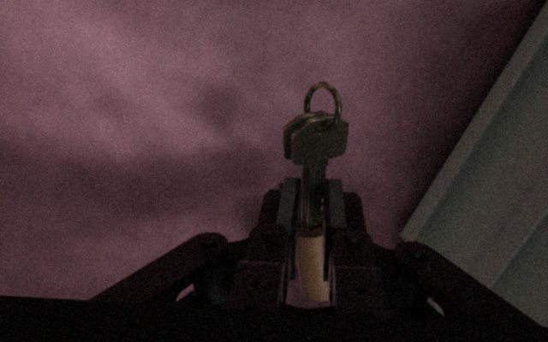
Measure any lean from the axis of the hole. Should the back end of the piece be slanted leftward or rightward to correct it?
It should be slanted leftward.
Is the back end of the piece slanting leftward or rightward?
It slants rightward.
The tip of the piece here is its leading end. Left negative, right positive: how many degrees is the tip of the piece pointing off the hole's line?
-6°
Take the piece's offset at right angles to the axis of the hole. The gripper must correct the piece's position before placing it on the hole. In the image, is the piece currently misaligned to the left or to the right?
To the left
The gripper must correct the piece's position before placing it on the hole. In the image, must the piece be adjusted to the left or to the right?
To the right
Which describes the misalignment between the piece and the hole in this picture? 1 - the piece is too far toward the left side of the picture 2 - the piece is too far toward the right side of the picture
1
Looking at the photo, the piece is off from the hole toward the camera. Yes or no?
Yes
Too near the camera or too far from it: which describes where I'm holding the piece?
Too near the camera.
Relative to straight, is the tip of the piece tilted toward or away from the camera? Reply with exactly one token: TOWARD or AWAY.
AWAY
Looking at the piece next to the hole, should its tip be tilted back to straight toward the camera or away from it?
Its tip should be tilted back toward the camera.
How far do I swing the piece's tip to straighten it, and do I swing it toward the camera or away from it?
20°, toward the camera
